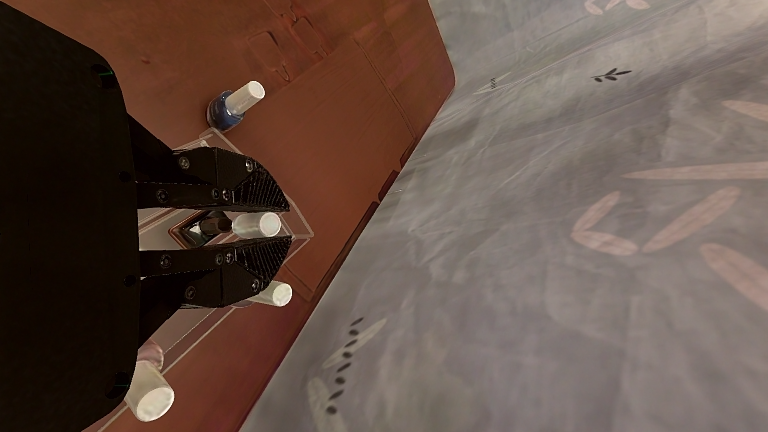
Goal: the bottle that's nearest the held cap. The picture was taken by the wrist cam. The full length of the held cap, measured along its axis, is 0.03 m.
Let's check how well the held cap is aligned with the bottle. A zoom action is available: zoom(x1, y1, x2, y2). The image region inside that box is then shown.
zoom(180, 170, 280, 270)
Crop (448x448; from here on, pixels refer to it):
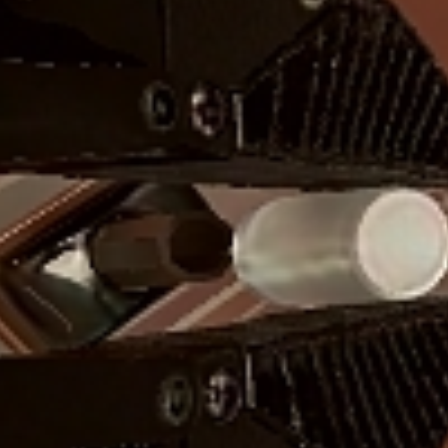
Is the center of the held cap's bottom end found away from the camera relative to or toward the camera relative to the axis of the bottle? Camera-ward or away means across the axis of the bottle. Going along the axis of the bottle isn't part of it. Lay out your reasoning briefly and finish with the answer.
Leading end at [286, 251], bottle at [198, 246]
Gap along the axis ≈ 22.8 mm
Pushed straight on, it lands at [222, 257]
Its miss has a component of 22.4 px away from the camera
Scale that way ≈ 6.6 px/mm
Offset = 22.4 / 6.6 = 3.4 mm
So: Away
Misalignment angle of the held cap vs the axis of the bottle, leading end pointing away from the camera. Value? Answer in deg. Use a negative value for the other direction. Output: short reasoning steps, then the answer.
Leading end at [286, 251]
30 mm back along its center line: [405, 242]
If it were straight, that would be at [386, 242]
The difference has a component of 18.9 px away from the camera
At about 6.96 px/mm, that's 18.9 / 6.96 = 2.7 mm
Its tail end leans asin(2.7 / 30) = 5° that way, so its leading end points toward the camera
So: -5
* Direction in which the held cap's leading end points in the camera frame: [-0.83, 0.06, 0.56]
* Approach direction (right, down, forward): [-0.77, 0.06, 0.63]
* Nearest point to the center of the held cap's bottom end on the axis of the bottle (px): [261, 240]
